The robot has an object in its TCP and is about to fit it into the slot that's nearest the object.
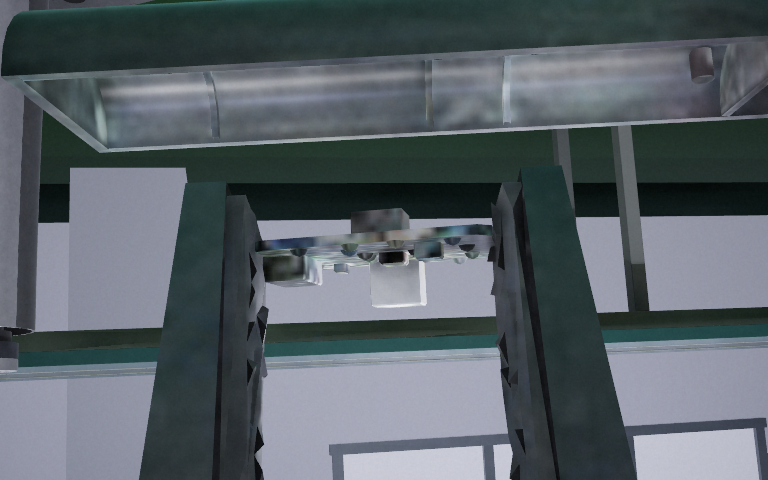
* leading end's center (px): [380, 214]
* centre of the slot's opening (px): [414, 101]
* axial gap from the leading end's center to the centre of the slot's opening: 15.4 mm
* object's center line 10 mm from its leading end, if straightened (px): [384, 299]

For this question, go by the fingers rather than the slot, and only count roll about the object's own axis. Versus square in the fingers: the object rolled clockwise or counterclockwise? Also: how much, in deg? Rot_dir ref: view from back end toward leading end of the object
10° counterclockwise

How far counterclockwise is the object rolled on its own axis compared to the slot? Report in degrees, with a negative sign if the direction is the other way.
10

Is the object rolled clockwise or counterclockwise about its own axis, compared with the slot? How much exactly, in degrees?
10° counterclockwise

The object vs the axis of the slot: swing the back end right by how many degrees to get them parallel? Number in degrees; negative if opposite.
0

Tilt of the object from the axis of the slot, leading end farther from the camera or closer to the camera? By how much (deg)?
1° closer

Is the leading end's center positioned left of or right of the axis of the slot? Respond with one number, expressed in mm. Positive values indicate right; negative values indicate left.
-4.9

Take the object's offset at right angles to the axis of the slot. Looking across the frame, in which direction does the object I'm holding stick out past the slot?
To the left.

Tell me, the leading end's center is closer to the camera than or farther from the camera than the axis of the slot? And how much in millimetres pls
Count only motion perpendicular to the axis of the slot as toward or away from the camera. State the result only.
5.4 mm closer

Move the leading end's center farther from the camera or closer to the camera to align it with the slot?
farther
